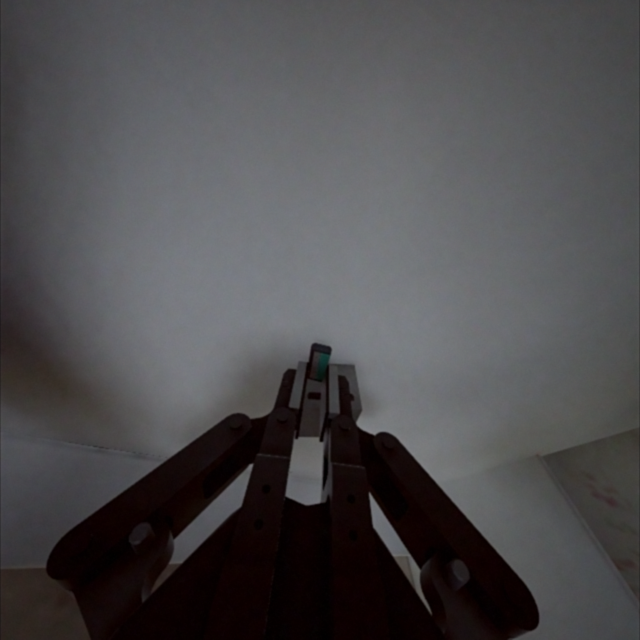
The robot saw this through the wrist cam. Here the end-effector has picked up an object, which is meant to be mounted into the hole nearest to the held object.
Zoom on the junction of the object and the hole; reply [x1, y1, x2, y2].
[260, 300, 360, 400]
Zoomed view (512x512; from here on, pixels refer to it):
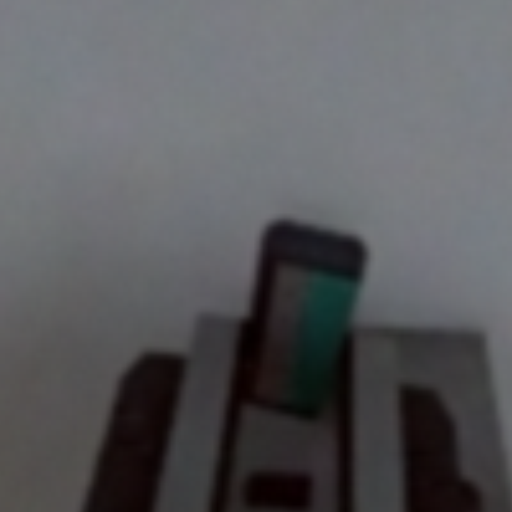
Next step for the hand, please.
Tilt the object's tail end 11° away from the camera, pivoting on its leading end. Roll it 13° counterclockwise, as seen from its tail end. Shift the object 0.0030 m right. Then push it straight in.
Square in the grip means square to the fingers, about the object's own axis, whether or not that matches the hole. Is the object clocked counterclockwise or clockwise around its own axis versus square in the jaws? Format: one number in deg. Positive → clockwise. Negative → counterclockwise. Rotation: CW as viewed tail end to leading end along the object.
7
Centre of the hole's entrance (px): (285, 491)
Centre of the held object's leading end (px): (281, 395)
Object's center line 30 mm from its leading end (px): (306, 283)
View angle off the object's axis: 24°
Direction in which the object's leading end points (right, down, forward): [-0.11, 0.60, 0.79]
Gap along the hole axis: 0.0212 m
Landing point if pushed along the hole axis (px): (264, 483)
